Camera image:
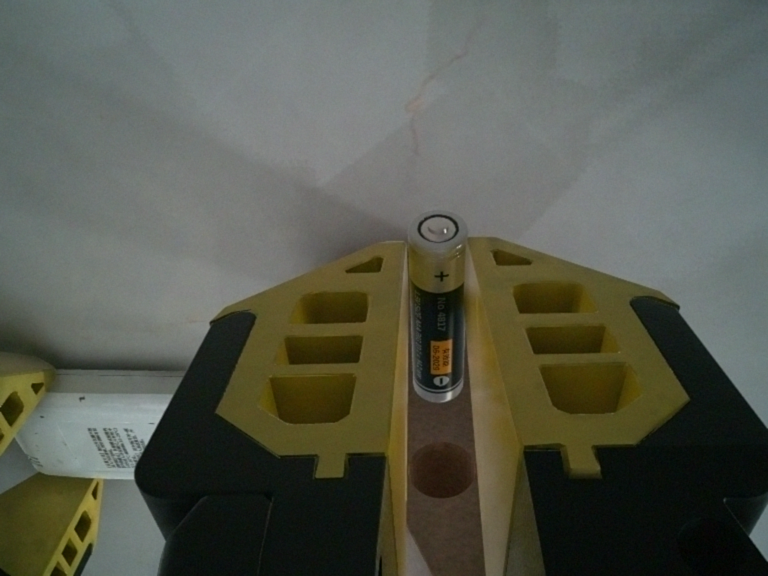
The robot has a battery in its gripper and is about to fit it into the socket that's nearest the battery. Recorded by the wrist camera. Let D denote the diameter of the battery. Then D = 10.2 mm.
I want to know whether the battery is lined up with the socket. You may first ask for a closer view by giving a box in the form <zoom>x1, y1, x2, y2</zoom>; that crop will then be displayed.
<zoom>300, 160, 680, 540</zoom>
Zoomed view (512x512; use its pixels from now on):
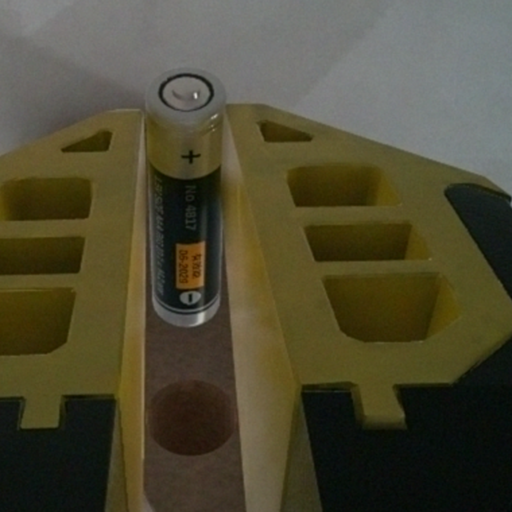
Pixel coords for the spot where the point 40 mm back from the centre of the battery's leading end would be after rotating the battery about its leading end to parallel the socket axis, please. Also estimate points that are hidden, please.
(176, 96)
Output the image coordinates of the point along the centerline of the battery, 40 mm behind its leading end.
(186, 112)
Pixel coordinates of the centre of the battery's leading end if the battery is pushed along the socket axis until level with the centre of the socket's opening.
(192, 432)
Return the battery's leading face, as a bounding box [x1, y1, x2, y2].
[152, 275, 219, 329]
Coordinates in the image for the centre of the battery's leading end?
(186, 302)
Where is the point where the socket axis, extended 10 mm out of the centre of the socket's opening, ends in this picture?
(189, 381)
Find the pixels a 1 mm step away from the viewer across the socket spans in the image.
4.8
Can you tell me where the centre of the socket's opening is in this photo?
(190, 416)
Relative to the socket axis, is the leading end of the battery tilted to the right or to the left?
left
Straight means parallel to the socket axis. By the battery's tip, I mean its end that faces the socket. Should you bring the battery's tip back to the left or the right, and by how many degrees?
The right, 2°
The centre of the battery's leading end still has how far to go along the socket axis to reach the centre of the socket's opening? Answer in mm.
34.1 mm
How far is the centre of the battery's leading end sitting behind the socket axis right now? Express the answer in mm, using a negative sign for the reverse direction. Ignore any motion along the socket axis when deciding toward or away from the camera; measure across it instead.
-3.2
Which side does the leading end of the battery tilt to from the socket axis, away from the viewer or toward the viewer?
away
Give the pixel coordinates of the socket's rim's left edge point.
(145, 418)
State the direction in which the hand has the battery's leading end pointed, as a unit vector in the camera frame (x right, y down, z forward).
[0.05, 0.68, 0.73]
